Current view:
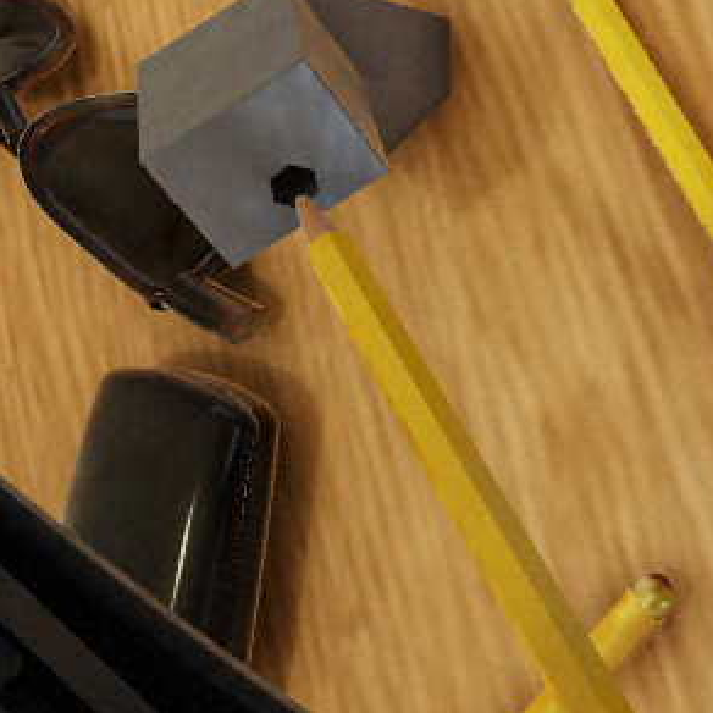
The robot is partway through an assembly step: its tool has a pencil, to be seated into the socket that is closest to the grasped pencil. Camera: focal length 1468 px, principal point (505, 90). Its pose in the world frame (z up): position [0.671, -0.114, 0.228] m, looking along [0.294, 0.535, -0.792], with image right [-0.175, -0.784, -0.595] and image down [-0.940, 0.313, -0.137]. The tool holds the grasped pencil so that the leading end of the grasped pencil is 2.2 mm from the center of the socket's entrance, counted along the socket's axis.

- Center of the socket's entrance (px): (294, 186)
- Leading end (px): (297, 193)
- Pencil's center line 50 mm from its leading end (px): (420, 407)
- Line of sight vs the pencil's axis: 43°
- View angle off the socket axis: 31°
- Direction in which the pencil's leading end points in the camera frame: [-0.44, -0.54, 0.71]
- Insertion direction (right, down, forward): [-0.23, -0.46, 0.86]
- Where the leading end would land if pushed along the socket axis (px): (296, 186)
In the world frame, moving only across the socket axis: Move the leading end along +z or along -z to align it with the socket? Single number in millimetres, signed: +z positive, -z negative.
0
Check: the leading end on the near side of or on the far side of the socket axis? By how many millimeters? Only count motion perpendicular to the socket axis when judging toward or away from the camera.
0 mm
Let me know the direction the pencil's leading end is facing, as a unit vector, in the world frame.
[0.80, 0.56, -0.23]
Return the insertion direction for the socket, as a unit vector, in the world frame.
[0.72, 0.50, -0.48]
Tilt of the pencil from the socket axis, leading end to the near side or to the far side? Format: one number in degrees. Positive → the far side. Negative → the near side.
-10
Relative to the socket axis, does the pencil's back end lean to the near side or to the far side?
Far side
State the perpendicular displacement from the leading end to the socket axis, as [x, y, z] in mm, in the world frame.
[0.0, 0.2, 0.2]
